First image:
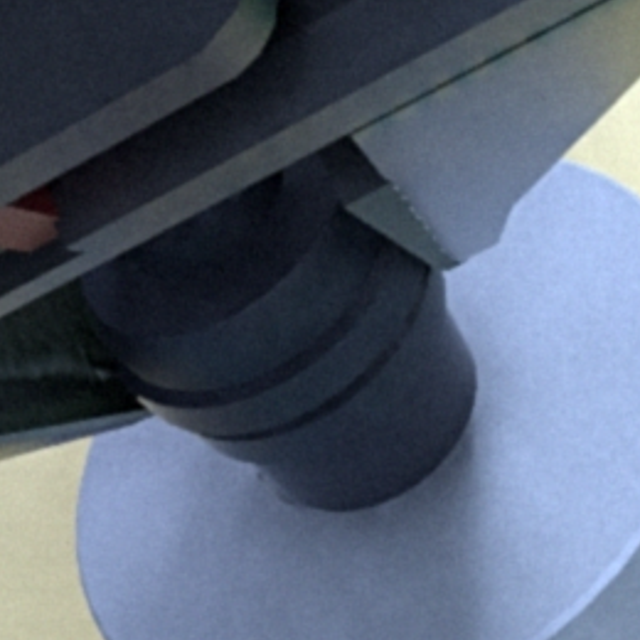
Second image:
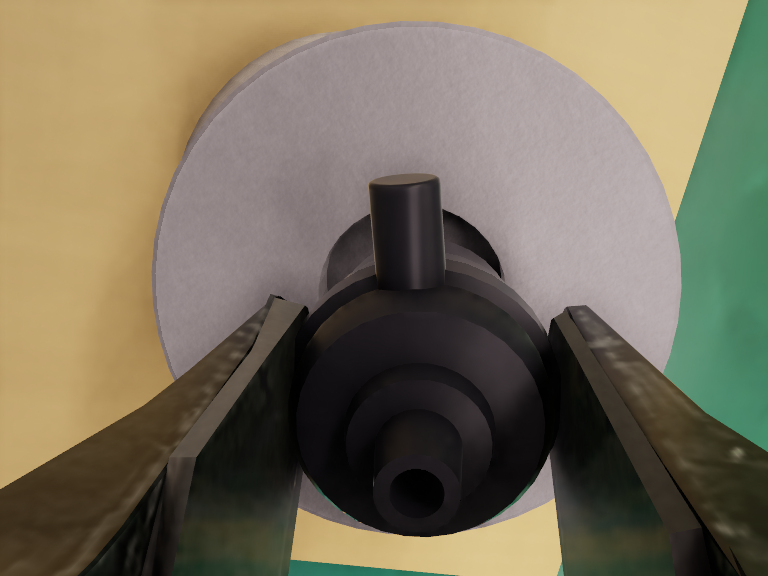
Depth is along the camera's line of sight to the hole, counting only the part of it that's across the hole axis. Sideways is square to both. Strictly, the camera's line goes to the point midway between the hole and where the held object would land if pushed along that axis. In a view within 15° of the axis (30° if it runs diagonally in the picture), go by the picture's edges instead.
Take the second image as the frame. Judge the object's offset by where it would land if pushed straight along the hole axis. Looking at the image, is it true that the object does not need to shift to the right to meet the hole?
Yes

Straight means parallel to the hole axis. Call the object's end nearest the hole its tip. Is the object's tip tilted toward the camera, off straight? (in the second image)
Yes.

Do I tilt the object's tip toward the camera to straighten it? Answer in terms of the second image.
No.

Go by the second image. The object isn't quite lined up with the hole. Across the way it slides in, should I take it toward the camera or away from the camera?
toward

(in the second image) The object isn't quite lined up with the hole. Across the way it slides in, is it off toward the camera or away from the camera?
away

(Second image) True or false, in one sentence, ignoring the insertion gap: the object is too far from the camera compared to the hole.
True, it is too far from the camera.
